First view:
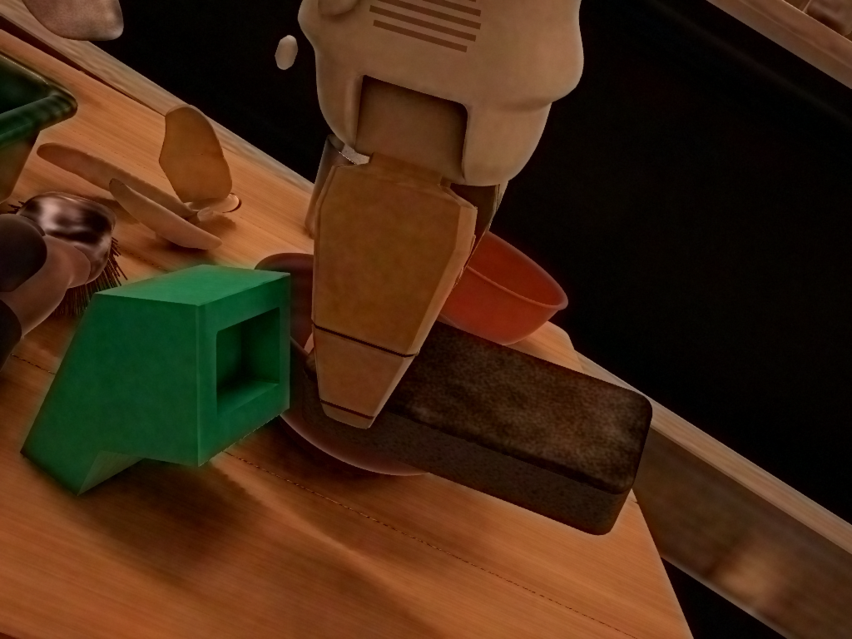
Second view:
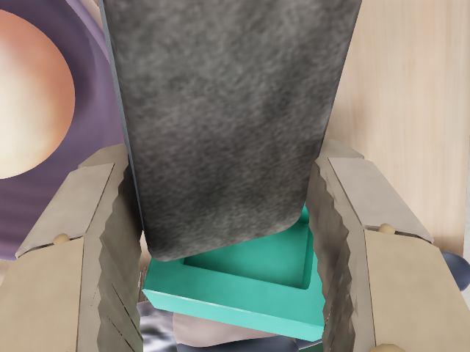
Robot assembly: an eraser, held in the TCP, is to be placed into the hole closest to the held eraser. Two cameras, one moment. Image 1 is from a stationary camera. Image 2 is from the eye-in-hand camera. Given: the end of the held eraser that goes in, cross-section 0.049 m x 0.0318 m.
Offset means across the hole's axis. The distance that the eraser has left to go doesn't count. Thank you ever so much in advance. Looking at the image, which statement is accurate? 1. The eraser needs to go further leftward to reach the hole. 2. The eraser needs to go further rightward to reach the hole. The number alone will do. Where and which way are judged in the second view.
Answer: 2
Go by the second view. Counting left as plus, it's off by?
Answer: 14.8 mm
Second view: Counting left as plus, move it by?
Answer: -14.8 mm
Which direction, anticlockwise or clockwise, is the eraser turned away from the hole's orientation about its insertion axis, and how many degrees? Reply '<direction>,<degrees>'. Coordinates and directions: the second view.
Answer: anticlockwise,29
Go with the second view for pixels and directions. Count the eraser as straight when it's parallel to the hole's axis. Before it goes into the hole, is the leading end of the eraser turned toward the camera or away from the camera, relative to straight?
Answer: toward
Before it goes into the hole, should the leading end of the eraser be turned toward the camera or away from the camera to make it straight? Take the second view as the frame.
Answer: away
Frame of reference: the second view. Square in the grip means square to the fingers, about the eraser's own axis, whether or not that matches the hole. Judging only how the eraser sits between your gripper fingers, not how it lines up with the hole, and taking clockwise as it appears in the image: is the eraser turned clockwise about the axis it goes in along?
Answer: No
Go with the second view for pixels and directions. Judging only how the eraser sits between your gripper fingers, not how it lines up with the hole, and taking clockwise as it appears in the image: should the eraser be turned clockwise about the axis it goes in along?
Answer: Yes
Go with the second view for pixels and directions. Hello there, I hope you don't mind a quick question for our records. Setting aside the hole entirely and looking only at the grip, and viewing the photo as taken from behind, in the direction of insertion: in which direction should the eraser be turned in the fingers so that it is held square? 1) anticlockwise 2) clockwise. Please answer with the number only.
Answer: 2
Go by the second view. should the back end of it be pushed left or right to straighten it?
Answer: right
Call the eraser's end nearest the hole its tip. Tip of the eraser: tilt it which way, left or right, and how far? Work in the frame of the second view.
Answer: 2° to the left
